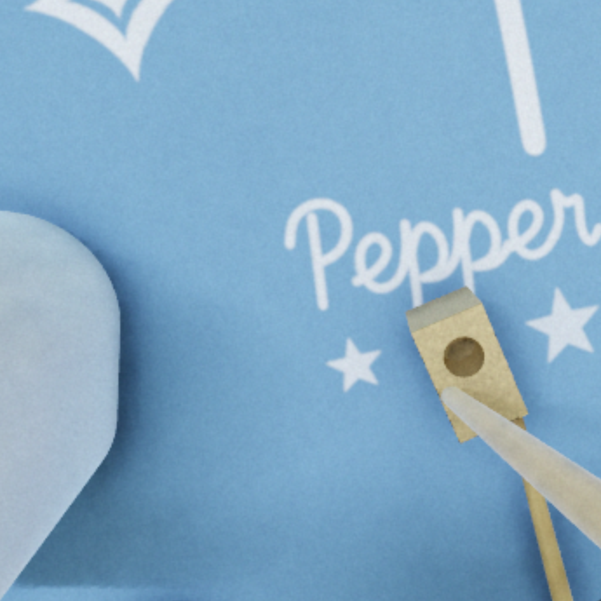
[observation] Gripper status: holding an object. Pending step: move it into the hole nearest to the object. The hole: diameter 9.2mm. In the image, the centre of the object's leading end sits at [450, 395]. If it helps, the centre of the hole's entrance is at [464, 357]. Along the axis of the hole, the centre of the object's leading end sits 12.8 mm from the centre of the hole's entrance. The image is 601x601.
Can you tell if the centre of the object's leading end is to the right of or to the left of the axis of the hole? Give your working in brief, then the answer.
Leading end at [450, 395], hole at [464, 357]
Gap along the axis ≈ 12.8 mm
Pushed straight in, it lands at [446, 384]
Its miss has a component of 18.0 px to the left
Scale that way ≈ 4.49 px/mm
Offset = 18.0 / 4.49 = 4.0 mm
Answer: Left
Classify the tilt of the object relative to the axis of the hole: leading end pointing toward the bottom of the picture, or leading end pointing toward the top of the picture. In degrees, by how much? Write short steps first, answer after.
Leading end at [450, 395]
50 mm back along its center line: [490, 426]
If it were straight, that would be at [472, 455]
The difference has a component of 28.5 px toward the top of the picture
At about 5.87 px/mm, that's 28.5 / 5.87 = 4.9 mm
Its tail end leans asin(4.9 / 50) = 6° that way, so its leading end points toward the bottom of the picture
Answer: Down, 6 degrees
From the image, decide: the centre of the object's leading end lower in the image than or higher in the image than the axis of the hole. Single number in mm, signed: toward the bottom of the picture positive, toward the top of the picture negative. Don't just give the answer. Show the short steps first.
Leading end at [450, 395], hole at [464, 357]
Gap along the axis ≈ 12.8 mm
Pushed straight in, it lands at [446, 384]
Its miss has a component of 26.7 px toward the bottom of the picture
Scale that way ≈ 4.41 px/mm
Offset = 26.7 / 4.41 = 6.1 mm
Answer: 6.1
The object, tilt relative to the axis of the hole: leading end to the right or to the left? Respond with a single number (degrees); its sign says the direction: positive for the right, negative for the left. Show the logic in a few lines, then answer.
Leading end at [450, 395]
50 mm back along its center line: [490, 426]
If it were straight, that would be at [472, 455]
The difference has a component of 17.9 px to the right
At about 6.04 px/mm, that's 17.9 / 6.04 = 3.0 mm
Its tail end leans asin(3.0 / 50) = 3° that way, so its leading end points to the left
Answer: -3
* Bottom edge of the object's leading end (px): [451, 405]
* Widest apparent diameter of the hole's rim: 41 px
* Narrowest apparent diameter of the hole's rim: 40 px
